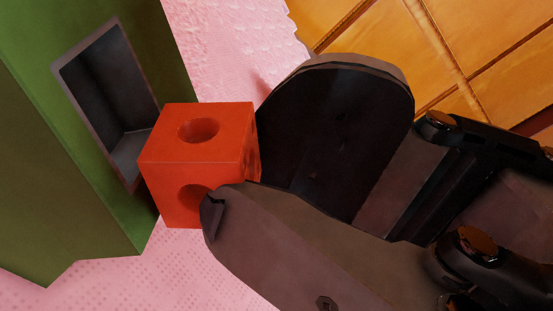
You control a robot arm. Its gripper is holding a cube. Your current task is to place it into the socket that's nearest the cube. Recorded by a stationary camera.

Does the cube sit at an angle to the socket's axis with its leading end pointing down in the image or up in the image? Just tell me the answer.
Up
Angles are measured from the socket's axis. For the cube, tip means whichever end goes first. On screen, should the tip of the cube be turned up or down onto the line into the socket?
down
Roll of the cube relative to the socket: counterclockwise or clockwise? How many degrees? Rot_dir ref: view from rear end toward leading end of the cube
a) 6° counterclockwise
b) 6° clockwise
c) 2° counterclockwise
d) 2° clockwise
a
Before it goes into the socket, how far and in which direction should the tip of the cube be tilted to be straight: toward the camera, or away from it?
4° away from the camera
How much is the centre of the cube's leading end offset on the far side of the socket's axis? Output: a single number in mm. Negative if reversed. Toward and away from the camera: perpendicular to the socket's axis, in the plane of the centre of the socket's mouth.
4.2
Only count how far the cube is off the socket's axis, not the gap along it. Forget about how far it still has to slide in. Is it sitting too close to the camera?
No
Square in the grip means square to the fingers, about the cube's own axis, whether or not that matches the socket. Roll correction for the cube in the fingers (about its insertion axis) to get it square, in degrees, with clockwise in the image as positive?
9°
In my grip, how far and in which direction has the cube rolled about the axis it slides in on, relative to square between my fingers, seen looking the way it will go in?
9° counterclockwise
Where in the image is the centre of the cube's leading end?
(165,166)
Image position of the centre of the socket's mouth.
(123,104)
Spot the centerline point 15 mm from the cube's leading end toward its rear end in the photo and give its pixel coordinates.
(231,167)
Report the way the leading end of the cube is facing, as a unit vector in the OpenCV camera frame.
[-0.99, -0.03, 0.14]
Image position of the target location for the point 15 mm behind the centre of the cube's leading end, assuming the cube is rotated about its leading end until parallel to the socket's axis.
(228,157)
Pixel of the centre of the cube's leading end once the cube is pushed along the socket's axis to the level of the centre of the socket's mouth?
(150,168)
